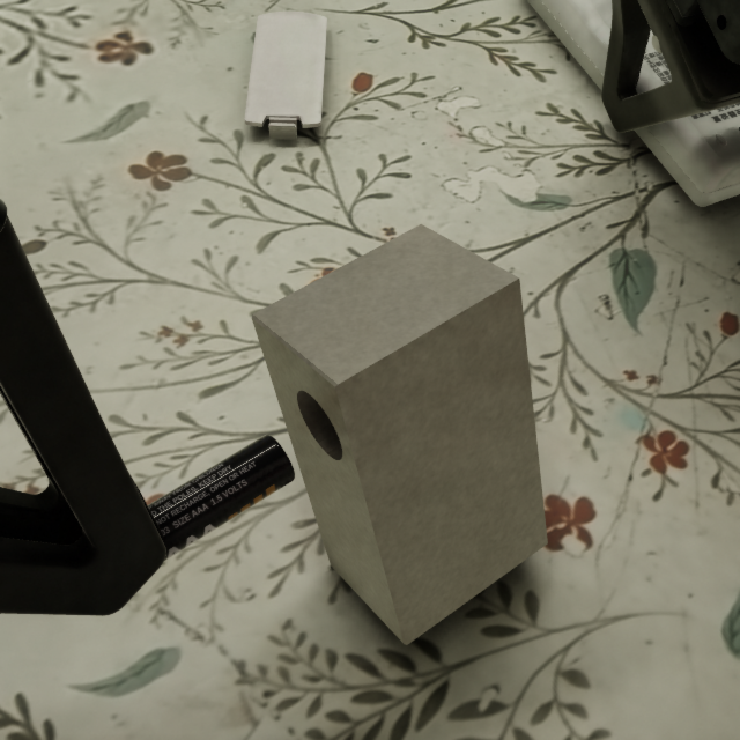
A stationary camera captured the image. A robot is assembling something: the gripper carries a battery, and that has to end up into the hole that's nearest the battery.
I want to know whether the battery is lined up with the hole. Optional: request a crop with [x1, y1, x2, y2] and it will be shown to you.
[100, 290, 380, 570]
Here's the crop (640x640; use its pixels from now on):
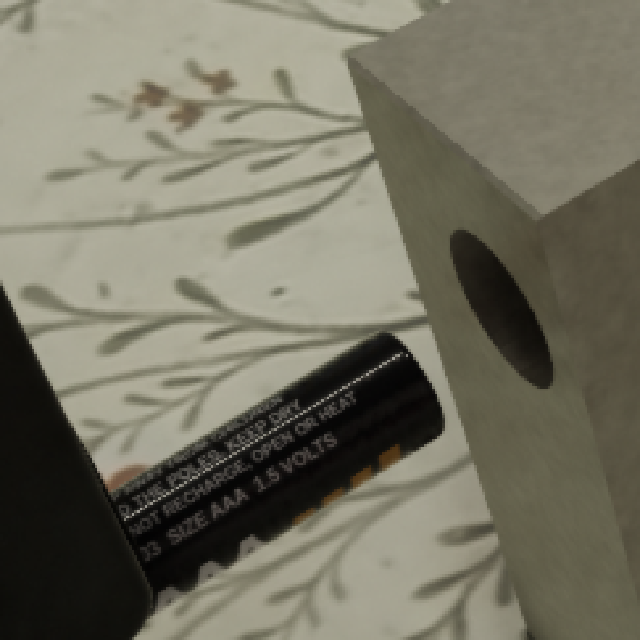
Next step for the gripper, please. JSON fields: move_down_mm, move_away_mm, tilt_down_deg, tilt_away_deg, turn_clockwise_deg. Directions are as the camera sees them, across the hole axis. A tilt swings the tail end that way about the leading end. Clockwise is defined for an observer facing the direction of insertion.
{"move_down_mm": -1.3, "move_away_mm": -0.9, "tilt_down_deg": 0, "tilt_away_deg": 0, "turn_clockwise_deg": 0}
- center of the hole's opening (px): (501, 309)
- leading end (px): (417, 378)
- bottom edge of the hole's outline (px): (548, 388)
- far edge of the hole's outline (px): (479, 322)
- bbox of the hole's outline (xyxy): [450, 229, 553, 388]
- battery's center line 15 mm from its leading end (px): (264, 472)
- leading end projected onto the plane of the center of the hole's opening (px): (506, 324)
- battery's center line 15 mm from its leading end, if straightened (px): (264, 471)
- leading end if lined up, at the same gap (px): (411, 363)
